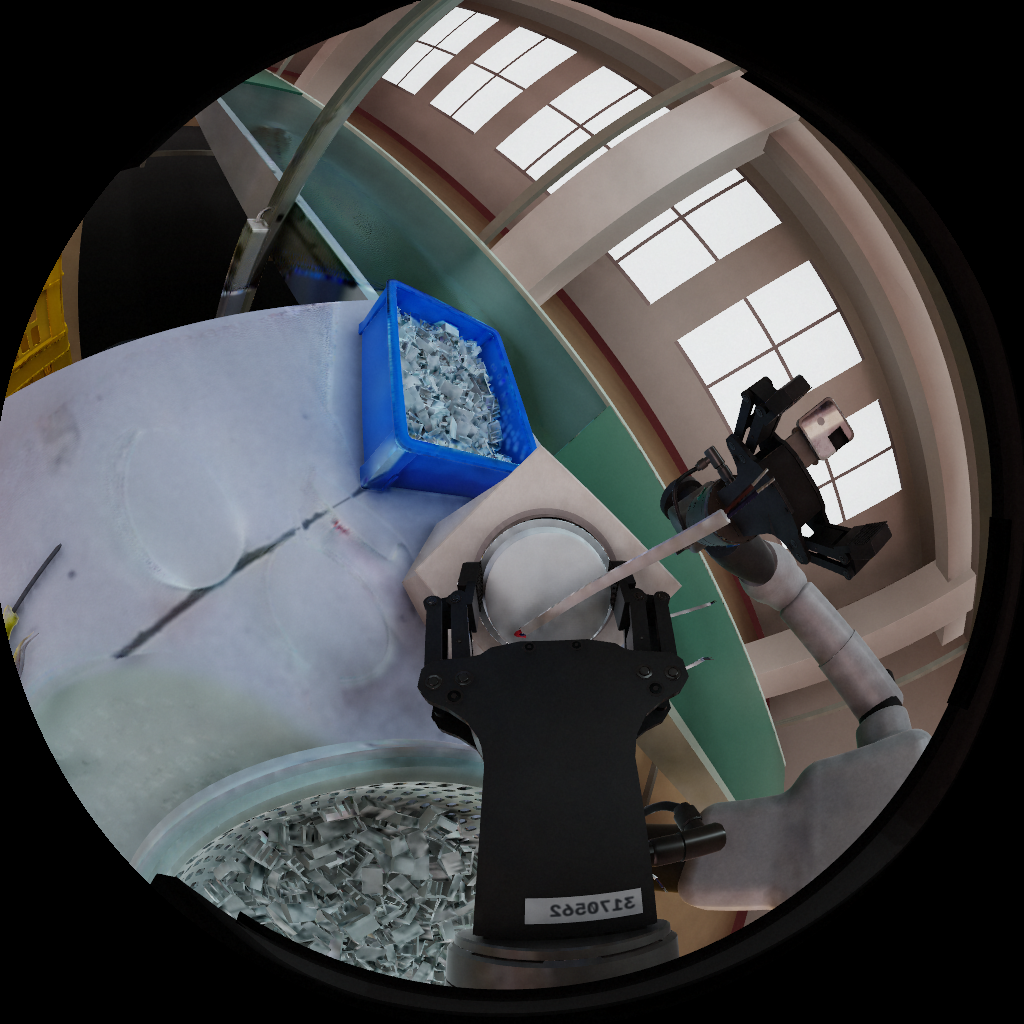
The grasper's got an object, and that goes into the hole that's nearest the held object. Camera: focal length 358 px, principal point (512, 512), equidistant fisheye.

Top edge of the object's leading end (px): (545, 518)
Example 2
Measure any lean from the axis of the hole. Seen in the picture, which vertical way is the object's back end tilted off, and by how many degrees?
Down, 3.7°
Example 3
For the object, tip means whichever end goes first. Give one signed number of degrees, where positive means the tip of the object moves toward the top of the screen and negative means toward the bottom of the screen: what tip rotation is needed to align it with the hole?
-3.7
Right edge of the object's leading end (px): (614, 587)
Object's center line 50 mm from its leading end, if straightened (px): (531, 599)
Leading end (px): (545, 590)
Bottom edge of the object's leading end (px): (544, 657)
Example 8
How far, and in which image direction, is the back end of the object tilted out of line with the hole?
10.8° to the right
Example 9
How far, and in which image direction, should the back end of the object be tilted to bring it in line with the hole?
10.8° to the left
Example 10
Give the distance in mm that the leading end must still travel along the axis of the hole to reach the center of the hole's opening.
Can't tell exactly when looking along the axis: roughly 0 to 12 mm. A side view would help.
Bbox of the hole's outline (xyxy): [476, 514, 613, 651]
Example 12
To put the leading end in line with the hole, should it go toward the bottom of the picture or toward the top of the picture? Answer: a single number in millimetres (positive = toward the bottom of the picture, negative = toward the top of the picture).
-3
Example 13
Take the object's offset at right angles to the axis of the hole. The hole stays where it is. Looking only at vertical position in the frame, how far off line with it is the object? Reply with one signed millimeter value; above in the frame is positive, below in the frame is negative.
-3 mm
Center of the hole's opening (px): (543, 583)
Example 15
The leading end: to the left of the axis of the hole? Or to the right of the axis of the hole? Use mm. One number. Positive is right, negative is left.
2
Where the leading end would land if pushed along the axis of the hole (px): (547, 588)
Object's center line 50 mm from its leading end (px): (555, 608)
